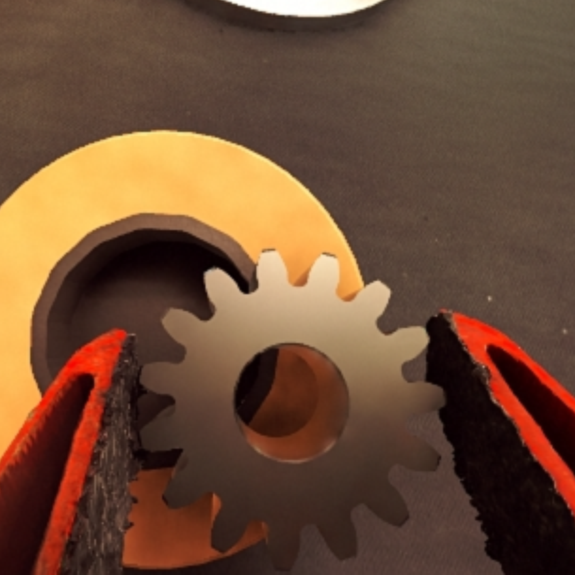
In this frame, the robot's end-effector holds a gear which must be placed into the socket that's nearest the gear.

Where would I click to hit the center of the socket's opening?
(152, 336)
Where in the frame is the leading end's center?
(275, 391)
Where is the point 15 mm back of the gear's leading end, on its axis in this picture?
(283, 397)
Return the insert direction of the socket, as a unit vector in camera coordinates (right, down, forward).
[0.08, 0.17, 0.98]
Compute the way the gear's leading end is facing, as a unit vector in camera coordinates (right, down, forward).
[-0.01, 0.20, 0.98]
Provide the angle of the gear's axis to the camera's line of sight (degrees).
6
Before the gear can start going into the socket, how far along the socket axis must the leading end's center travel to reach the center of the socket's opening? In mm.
Can't tell exactly when looking along the axis: roughly 7 to 20 mm. A side view would help.
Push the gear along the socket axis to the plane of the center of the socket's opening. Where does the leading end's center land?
(275, 388)
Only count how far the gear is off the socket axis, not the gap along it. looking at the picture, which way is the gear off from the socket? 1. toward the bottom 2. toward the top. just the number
1
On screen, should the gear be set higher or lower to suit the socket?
higher
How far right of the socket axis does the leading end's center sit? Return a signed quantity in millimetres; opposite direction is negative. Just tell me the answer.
23.6
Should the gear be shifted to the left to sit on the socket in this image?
Yes
